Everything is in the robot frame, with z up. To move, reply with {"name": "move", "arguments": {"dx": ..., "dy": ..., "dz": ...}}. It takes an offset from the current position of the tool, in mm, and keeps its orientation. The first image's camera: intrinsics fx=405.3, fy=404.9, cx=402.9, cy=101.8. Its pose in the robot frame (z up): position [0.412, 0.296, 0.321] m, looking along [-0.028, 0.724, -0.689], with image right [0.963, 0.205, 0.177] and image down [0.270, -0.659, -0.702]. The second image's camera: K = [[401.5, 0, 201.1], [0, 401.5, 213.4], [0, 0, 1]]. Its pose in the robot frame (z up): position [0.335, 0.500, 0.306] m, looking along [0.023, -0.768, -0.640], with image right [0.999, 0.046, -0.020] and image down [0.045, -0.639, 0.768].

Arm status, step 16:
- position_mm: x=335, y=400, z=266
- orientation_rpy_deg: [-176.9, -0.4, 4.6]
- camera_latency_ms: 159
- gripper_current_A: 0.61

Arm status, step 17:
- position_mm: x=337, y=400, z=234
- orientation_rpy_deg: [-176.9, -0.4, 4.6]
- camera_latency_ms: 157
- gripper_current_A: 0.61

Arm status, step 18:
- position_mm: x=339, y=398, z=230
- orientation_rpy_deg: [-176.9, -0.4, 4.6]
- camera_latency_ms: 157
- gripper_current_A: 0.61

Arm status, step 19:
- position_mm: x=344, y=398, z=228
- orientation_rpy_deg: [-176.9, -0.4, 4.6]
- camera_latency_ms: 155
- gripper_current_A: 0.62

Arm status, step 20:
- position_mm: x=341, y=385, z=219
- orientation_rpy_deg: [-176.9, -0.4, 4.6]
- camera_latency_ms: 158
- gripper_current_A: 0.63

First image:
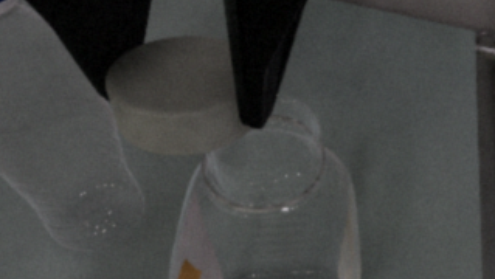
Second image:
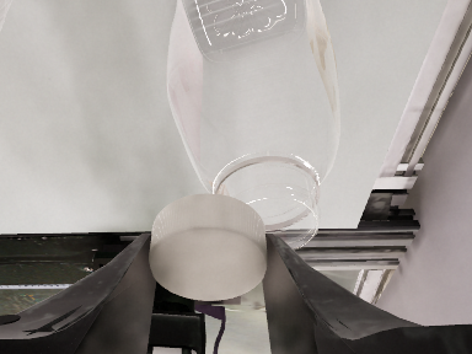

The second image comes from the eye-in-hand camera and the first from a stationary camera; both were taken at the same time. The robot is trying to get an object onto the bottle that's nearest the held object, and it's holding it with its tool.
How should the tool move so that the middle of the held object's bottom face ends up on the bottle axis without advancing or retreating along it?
{"name": "move", "arguments": {"dx": 23, "dy": 2, "dz": 0}}

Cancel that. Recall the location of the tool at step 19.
x=344, y=398, z=228

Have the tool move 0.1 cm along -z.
{"name": "move", "arguments": {"dx": 0, "dy": 0, "dz": -1}}
